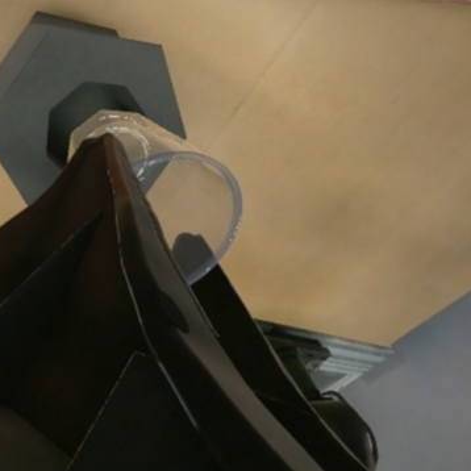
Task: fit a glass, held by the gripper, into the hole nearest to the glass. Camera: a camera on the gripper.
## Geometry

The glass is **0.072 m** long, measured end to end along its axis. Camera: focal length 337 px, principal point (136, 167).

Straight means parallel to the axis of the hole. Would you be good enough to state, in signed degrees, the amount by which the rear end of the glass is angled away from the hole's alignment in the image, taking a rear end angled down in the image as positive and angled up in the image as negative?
+4°
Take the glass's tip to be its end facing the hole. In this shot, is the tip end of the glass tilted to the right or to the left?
It's tilted to the right.
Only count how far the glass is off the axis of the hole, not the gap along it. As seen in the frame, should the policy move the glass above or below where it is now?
Above
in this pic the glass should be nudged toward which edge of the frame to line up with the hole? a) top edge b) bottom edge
a
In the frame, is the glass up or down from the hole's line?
It's down from the line in the frame.
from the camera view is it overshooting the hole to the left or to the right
to the right
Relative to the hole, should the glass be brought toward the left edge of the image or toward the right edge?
It should be brought toward the left edge.
